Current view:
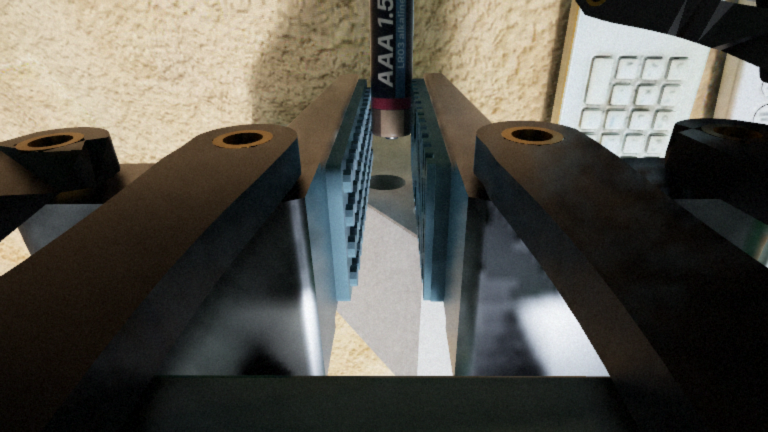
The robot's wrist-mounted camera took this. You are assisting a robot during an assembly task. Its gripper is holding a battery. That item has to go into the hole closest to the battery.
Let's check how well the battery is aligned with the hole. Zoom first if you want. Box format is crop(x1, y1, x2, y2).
crop(230, 0, 560, 330)
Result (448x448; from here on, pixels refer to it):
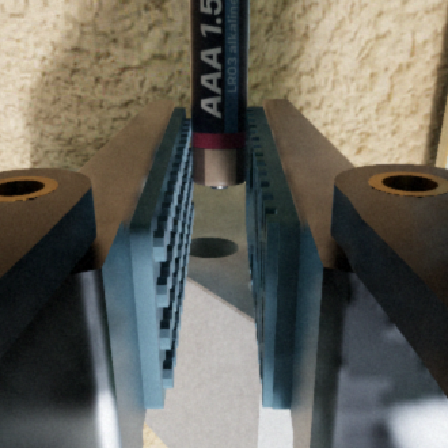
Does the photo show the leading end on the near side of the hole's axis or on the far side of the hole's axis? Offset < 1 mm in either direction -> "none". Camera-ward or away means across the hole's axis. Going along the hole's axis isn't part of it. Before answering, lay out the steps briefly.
Leading end at (219, 188), hole at (209, 247)
Gap along the axis ≈ 14.8 mm
Pushed straight in, it lands at (217, 260)
Its miss has a component of 13.2 px to the near side
Scale that way ≈ 1.78 px/mm
Offset = 13.2 / 1.78 = 7.4 mm
=> Near side
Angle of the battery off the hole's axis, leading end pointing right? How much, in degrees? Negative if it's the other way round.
1
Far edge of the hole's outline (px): (209, 237)
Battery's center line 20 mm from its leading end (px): (219, 75)
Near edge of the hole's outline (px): (209, 258)
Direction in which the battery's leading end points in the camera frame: [0.00, 0.93, 0.36]
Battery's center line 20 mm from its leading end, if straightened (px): (221, 76)
